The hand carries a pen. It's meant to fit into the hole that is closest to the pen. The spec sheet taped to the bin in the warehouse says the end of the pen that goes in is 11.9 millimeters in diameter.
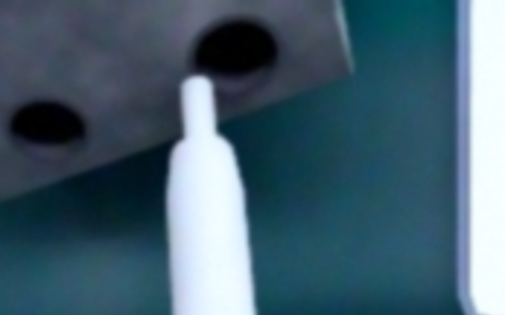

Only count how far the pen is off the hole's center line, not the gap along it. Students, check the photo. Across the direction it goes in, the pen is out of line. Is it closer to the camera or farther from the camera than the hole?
Farther
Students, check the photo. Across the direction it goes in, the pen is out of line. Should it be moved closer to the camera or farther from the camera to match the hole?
Closer
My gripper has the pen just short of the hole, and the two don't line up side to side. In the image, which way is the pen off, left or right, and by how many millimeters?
Left, 6.7 mm
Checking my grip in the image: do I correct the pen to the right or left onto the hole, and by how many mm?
Right, 6.7 mm
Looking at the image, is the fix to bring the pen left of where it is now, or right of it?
The fix is to bring it right.
